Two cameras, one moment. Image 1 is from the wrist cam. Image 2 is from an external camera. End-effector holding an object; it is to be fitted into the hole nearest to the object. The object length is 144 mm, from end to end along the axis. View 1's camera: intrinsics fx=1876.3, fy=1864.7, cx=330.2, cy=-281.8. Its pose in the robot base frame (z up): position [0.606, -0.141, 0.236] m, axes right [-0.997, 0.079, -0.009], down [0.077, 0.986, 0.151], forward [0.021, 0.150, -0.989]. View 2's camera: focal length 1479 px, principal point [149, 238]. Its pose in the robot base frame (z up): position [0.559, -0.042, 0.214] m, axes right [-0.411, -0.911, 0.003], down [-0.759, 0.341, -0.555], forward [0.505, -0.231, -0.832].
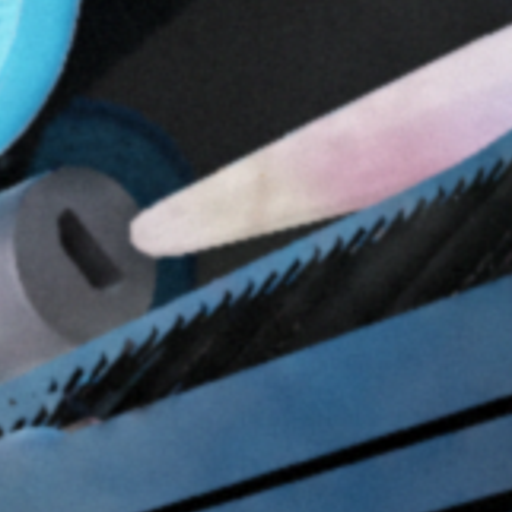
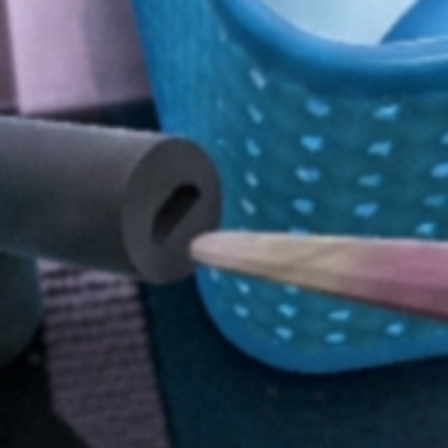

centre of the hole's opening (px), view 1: [87, 254]
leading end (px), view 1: [136, 242]
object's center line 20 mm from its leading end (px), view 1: [306, 177]
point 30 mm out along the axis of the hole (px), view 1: [355, 147]
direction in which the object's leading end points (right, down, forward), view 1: [-0.68, 0.41, 0.61]
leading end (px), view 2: [194, 244]
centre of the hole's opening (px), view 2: [173, 210]
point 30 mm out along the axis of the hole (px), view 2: [436, 252]
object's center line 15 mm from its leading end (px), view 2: [316, 262]
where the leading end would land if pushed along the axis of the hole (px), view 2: [173, 240]
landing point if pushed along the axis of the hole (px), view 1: [115, 251]

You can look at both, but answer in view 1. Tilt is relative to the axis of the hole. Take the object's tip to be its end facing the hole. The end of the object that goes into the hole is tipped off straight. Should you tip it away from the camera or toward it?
toward

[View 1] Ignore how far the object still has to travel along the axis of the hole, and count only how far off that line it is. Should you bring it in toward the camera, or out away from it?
In toward the camera

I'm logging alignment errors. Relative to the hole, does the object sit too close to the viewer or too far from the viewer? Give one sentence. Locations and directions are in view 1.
It sits too far from the viewer.

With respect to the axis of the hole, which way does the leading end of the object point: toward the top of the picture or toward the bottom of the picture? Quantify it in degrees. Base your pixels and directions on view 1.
0.5 degrees up
